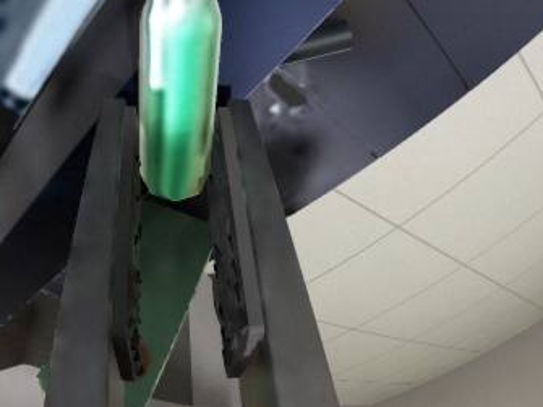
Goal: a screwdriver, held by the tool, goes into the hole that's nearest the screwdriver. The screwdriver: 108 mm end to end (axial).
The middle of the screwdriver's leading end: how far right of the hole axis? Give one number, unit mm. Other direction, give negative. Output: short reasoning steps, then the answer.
Leading end at (174, 181), hole at (125, 358)
Gap along the axis ≈ 112.5 mm
Pushed straight in, it lands at (140, 359)
Its miss has a component of 15.0 px right
Scale that way ≈ 2.54 px/mm
Offset = 15.0 / 2.54 = 5.9 mm
So: 5.9
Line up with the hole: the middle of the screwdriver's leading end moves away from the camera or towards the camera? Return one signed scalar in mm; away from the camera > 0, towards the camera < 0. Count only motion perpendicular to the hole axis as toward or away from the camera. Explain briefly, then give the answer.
Leading end at (174, 181), hole at (125, 358)
Gap along the axis ≈ 112.5 mm
Pushed straight in, it lands at (140, 359)
Its miss has a component of 1.1 px away from the camera
Scale that way ≈ 2.23 px/mm
Offset = 1.1 / 2.23 = 0.5 mm
So: -0.5
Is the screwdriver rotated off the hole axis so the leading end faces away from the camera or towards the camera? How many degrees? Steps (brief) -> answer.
If it were straight, the screwdriver would be seen about 42° from end-on
It's seen about 45° from end-on
Its back end leans 45 - 42 = 3° away from the camera, so its leading end points towards the camera
So: Towards, 3°
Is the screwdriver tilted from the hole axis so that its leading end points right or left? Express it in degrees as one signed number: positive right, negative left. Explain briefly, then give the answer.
Leading end at (174, 181)
30 mm back along its center line: (179, 53)
If it were straight, that would be at (197, 60)
The difference has a component of 18.4 px left
At about 6.0 px/mm, that's 18.4 / 6.0 = 3.1 mm
Its back end leans asin(3.1 / 30) = 6° that way, so its leading end points right
So: 6
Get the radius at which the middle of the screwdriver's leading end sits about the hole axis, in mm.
5.9 mm
